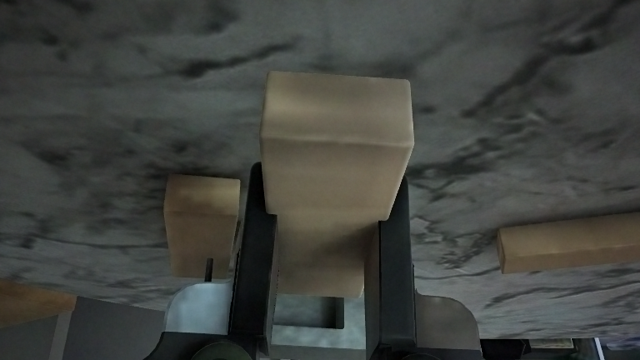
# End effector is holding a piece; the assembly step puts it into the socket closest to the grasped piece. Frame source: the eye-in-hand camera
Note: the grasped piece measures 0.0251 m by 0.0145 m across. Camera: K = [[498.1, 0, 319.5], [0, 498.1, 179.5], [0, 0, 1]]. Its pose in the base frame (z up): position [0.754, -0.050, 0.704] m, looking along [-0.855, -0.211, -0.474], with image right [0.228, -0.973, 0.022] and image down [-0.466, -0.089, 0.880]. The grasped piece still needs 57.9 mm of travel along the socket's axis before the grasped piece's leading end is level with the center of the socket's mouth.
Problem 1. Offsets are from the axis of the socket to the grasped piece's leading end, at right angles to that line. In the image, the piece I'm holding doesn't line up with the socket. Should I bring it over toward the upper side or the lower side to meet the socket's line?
upper

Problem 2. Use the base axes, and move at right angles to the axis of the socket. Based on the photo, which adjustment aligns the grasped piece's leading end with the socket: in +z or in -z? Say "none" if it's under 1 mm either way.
-z

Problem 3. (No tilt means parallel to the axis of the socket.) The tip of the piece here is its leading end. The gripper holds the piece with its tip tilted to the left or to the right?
The tip is tilted to the right.

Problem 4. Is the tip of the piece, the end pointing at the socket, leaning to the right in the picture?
Yes

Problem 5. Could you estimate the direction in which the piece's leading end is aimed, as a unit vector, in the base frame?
[-0.98, -0.18, 0.06]

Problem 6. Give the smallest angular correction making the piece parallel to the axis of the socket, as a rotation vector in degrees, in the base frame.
[0, -4, -10]

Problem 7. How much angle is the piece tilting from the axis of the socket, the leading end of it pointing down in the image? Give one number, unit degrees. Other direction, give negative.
3

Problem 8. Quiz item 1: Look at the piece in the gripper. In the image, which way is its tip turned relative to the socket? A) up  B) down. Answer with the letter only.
B

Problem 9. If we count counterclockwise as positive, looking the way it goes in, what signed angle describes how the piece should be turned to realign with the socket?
2°

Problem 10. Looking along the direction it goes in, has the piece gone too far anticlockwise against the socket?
No

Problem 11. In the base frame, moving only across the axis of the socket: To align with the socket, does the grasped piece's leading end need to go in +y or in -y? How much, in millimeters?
-y, 10 mm
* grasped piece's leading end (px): [318, 272]
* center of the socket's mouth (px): [309, 303]
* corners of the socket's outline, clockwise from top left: [274, 278], [343, 283], [344, 329], [271, 324]
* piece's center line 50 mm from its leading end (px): [328, 184]
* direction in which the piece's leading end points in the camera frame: [-0.05, 0.53, 0.85]
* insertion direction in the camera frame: [-0.23, 0.47, 0.85]
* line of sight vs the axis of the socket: 19°
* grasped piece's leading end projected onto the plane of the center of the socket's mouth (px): [285, 318]
